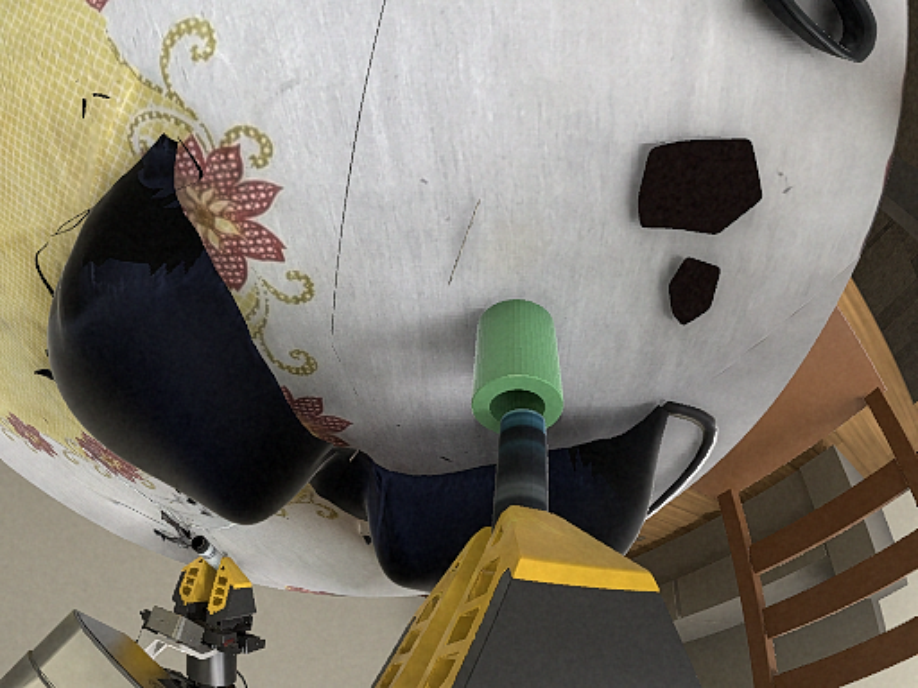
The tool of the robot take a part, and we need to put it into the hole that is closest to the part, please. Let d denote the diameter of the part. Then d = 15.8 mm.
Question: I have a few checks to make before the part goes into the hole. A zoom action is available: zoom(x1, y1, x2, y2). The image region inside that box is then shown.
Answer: zoom(430, 340, 630, 540)
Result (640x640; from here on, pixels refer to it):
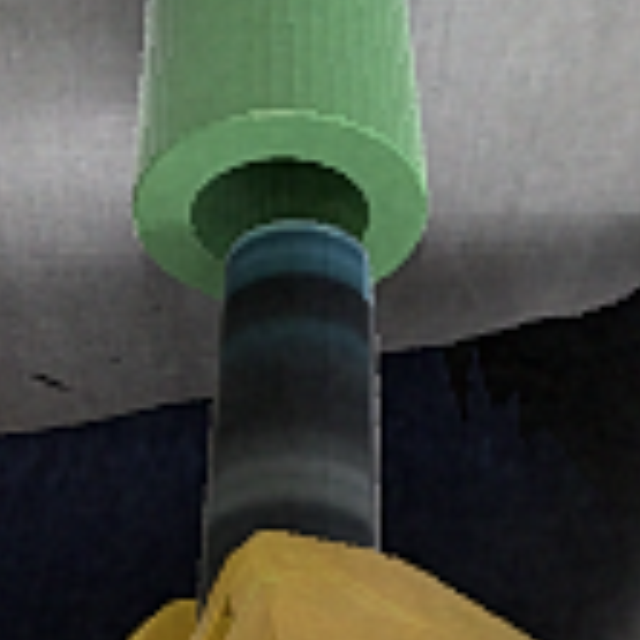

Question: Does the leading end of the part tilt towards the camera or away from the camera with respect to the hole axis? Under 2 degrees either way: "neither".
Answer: neither

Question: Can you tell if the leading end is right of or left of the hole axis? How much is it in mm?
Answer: 1.7 mm right

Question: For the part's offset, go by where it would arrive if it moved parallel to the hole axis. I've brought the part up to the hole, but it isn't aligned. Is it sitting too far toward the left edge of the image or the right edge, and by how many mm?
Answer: The right edge, 1.7 mm

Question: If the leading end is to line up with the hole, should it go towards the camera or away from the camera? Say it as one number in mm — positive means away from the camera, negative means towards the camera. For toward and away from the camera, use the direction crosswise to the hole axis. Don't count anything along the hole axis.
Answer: -5.0

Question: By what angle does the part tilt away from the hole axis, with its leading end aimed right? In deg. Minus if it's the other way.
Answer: 1
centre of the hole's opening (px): (280, 218)
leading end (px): (297, 265)
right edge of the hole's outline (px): (370, 216)
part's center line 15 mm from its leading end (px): (295, 388)
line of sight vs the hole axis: 50 degrees
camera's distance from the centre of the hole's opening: 14.9 cm
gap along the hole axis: 2.2 mm
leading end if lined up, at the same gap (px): (280, 235)
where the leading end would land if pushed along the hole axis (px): (297, 249)
